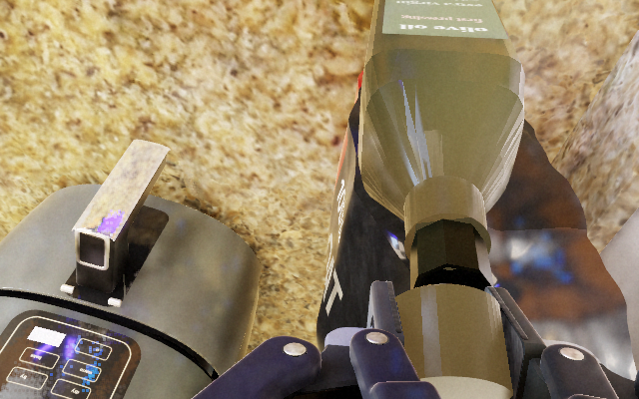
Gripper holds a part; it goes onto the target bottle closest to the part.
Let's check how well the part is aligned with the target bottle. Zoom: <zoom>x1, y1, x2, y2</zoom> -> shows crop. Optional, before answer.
<zoom>250, 69, 580, 399</zoom>
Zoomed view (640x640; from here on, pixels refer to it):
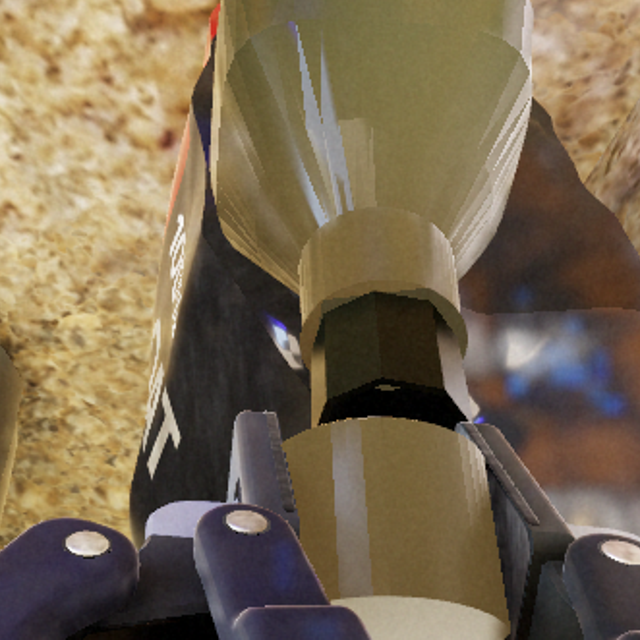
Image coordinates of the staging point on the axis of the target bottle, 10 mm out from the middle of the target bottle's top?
[396, 481]
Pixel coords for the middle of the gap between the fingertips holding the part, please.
[357, 469]
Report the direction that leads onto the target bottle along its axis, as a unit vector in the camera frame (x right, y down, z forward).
[0.13, -0.60, 0.79]
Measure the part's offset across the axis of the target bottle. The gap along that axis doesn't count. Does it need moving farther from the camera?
Yes.
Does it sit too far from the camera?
No.
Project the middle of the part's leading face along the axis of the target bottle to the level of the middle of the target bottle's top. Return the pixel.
[368, 394]
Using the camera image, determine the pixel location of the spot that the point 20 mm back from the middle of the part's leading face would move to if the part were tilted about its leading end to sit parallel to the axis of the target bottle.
[381, 581]
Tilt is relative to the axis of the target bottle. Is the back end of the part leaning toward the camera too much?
No
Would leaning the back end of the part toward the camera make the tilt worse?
No
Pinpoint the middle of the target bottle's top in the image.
[391, 435]
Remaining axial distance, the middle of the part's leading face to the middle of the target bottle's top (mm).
15.7 mm
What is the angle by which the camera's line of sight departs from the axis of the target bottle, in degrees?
47°
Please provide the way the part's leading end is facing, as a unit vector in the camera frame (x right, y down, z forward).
[0.08, -0.78, 0.63]
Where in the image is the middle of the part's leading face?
[373, 468]
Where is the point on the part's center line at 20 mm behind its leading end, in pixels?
[384, 599]
